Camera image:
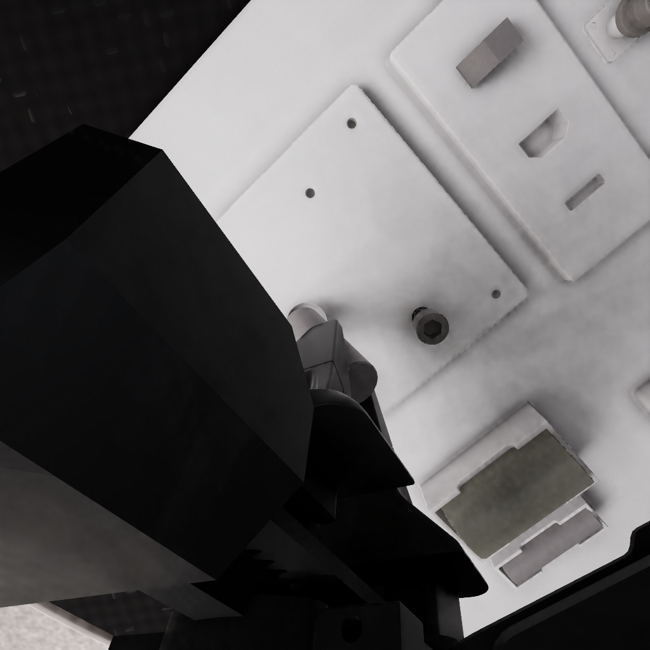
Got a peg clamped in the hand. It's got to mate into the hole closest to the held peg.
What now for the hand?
Swing the peg's tail end 23.2 deg to the left and 9.0 deg toward the top of the picture, pivoting on its leading end. Move the peg 0.15 cm to the right and 0.07 cm toward the bottom of the picture. Then push it straight in.
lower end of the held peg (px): [302, 325]
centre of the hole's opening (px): [307, 322]
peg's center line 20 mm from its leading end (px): [321, 345]
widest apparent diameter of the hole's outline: 40 px
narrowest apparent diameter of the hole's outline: 39 px
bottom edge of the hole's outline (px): [307, 341]
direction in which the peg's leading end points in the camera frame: [-0.39, -0.38, 0.84]
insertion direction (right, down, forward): [0.01, -0.25, 0.97]

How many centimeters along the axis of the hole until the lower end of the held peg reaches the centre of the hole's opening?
Can't tell exactly when looking along the axis: about 0.00 to 1.50 cm. A side view would help.
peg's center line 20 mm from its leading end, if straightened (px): [299, 339]
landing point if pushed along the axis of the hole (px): [303, 320]
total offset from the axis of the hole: 0.16 cm
